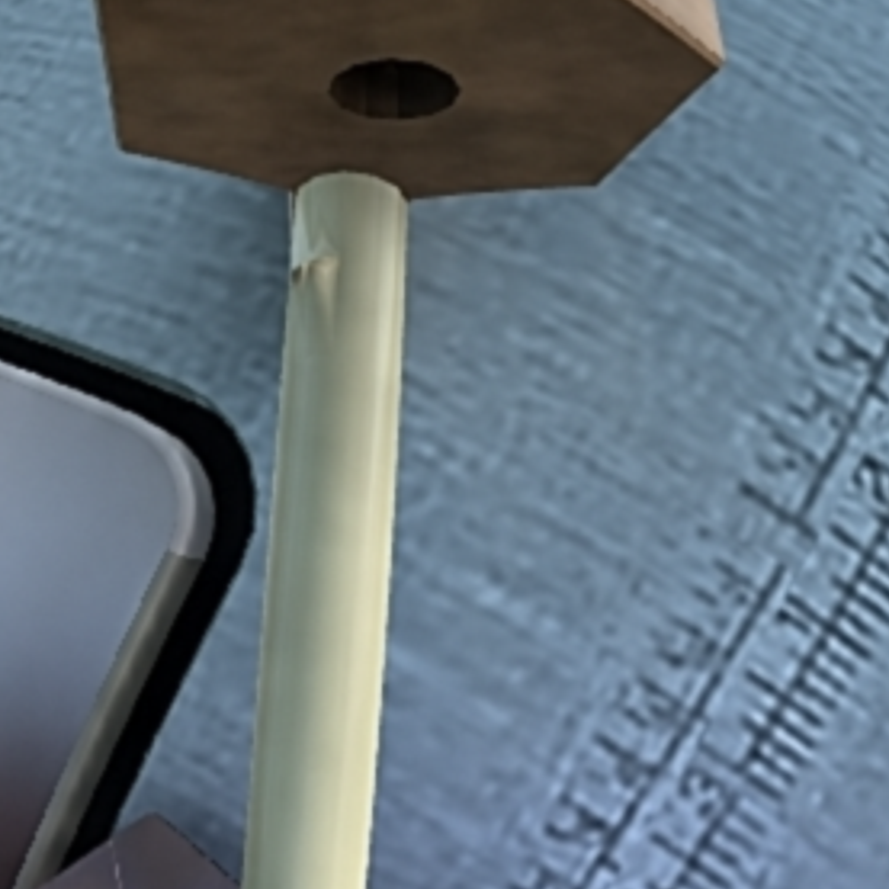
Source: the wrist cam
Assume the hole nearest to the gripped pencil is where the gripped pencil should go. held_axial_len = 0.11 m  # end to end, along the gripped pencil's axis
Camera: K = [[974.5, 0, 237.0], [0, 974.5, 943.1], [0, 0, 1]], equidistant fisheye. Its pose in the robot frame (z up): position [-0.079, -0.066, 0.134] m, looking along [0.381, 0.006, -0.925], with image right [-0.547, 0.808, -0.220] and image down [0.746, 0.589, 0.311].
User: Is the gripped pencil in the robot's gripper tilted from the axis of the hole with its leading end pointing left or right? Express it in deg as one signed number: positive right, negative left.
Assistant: 3
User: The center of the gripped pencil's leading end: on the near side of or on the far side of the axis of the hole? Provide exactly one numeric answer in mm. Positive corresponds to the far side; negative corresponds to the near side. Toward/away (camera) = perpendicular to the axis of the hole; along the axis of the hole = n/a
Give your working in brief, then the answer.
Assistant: Leading end at (350, 202), hole at (394, 90)
Gap along the axis ≈ 8.5 mm
Pushed straight in, it lands at (347, 103)
Its miss has a component of 12.7 px to the far side
Scale that way ≈ 6.7 px/mm
Offset = 12.7 / 6.7 = 1.9 mm
=> 1.9
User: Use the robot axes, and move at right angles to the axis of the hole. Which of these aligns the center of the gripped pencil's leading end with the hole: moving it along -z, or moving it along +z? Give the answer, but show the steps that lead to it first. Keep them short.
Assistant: Move right ≈ 3.3 mm, along [-0.56, 0.82, -0.08]
Move to the far side ≈ -1.9 mm, along [0.04, -0.06, -1.00]
z: 3.3 × -0.08 + -1.9 × -1.0 = 1.6 mm
=> +z
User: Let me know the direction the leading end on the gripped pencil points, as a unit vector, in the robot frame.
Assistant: [-0.83, -0.52, -0.18]
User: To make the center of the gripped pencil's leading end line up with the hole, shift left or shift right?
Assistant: Right
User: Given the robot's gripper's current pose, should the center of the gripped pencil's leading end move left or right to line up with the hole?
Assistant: Right
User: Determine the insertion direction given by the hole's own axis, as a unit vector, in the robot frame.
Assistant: [-0.82, -0.57, 0.00]
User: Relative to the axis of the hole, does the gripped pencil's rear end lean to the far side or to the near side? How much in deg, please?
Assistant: Near side, 10°
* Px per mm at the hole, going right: 14.8
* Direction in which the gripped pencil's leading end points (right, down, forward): [0.08, -0.99, -0.15]
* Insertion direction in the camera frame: [-0.01, -0.95, -0.32]
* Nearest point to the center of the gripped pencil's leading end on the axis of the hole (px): (399, 191)
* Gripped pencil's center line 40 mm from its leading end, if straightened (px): (354, 766)
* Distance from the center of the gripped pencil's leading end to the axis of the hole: 3.8 mm
